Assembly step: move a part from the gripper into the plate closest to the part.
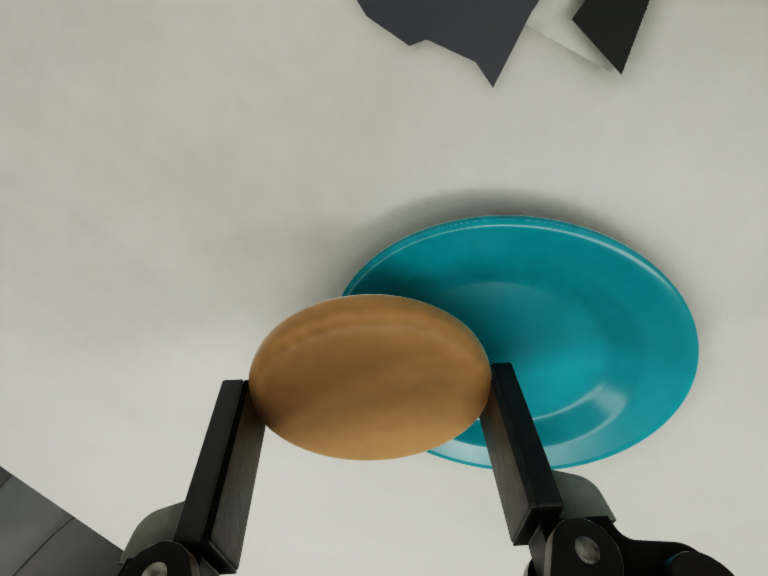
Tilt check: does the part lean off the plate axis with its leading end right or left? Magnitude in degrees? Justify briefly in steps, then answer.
Leading end at (371, 375)
10 mm back along its center line: (371, 405)
If it were straight, that would be at (362, 403)
The difference has a component of 9.5 px right
At about 3.68 px/mm, that's 9.5 / 3.68 = 2.6 mm
Its back end leans asin(2.6 / 10) = 15° that way, so its leading end points left
Answer: Left, 15 deg
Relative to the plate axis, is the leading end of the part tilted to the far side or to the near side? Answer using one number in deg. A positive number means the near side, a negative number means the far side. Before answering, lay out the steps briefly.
Leading end at (371, 375)
10 mm back along its center line: (371, 405)
If it were straight, that would be at (362, 403)
The difference has a component of 1.2 px to the far side
At about 2.33 px/mm, that's 1.2 / 2.33 = 0.5 mm
Its back end leans asin(0.5 / 10) = 3° that way, so its leading end points to the near side
Answer: 3
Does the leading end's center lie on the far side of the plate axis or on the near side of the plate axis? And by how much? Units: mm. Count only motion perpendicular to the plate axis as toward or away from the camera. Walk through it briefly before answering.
Leading end at (371, 375), plate at (494, 375)
Gap along the axis ≈ 9.8 mm
Pushed straight in, it lands at (379, 351)
Its miss has a component of 1.4 px to the near side
Scale that way ≈ 2.31 px/mm
Offset = 1.4 / 2.31 = 0.6 mm
Answer: Near side, 0.6 mm
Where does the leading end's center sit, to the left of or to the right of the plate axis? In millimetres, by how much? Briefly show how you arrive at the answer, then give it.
Leading end at (371, 375), plate at (494, 375)
Gap along the axis ≈ 9.8 mm
Pushed straight in, it lands at (379, 351)
Its miss has a component of 117.2 px left
Scale that way ≈ 3.35 px/mm
Offset = 117.2 / 3.35 = 35.0 mm
Answer: Left, 35.0 mm
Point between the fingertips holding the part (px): (370, 380)
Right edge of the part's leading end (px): (480, 374)
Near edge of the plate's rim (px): (535, 239)
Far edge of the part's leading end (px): (369, 434)
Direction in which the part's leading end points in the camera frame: [-0.03, -0.63, 0.77]
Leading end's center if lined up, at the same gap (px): (494, 401)
